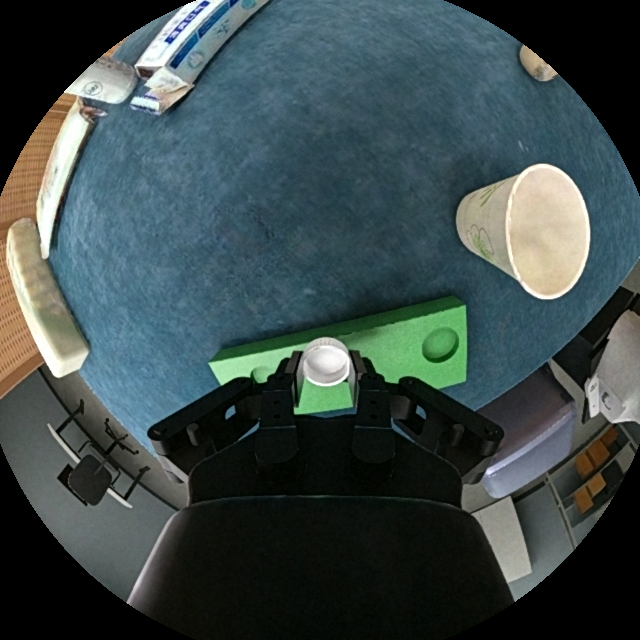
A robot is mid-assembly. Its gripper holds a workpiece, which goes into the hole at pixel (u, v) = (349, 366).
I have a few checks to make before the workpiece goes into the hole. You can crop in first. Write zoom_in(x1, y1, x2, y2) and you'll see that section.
zoom_in(250, 270, 390, 410)
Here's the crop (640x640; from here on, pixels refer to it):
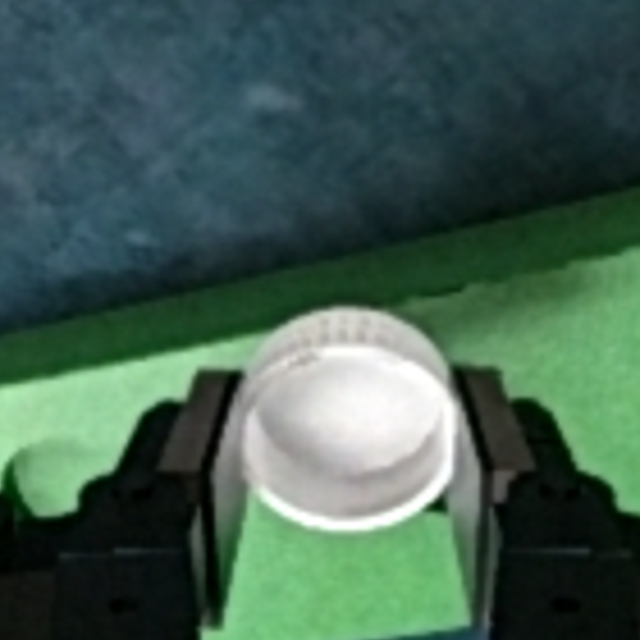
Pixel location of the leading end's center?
(347, 392)
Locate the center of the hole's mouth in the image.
(456, 442)
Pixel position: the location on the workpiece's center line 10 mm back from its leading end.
(347, 430)
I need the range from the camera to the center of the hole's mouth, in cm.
19.3 cm
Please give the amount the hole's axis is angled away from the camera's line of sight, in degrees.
35
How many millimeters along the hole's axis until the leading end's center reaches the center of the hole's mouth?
20.1 mm
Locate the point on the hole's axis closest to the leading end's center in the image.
(454, 513)
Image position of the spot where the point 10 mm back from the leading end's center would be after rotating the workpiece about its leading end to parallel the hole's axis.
(340, 429)
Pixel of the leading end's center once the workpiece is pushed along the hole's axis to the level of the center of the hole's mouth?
(359, 328)
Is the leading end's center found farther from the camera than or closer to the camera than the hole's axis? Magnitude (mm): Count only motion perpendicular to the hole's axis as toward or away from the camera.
21.4 mm closer
